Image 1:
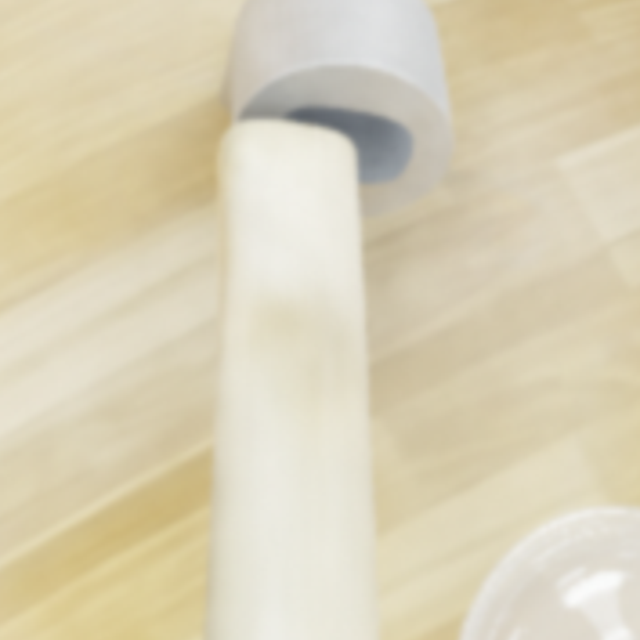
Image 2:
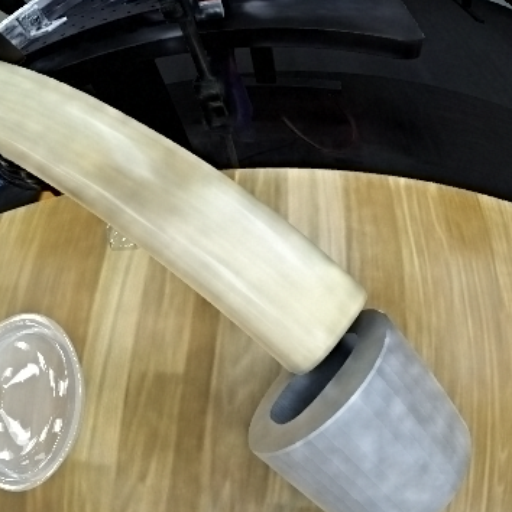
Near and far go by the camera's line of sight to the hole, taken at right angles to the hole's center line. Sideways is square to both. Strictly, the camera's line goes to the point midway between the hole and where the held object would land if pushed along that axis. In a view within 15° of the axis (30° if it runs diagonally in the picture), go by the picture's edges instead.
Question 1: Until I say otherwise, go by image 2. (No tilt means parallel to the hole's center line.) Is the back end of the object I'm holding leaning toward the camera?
No.
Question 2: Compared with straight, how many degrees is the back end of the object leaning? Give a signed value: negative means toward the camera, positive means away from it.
+3°
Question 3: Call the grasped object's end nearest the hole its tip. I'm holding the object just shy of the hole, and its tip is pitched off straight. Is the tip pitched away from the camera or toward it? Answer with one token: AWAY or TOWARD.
TOWARD
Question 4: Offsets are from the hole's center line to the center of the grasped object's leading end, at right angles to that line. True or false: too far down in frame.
False
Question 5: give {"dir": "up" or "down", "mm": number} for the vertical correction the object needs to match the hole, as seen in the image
{"dir": "down", "mm": 10.4}
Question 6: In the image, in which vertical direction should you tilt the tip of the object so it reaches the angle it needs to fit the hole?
Down
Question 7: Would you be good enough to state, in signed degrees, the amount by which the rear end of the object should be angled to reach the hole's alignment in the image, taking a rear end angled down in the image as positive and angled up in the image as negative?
-2°
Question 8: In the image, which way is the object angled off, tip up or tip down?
Tip up
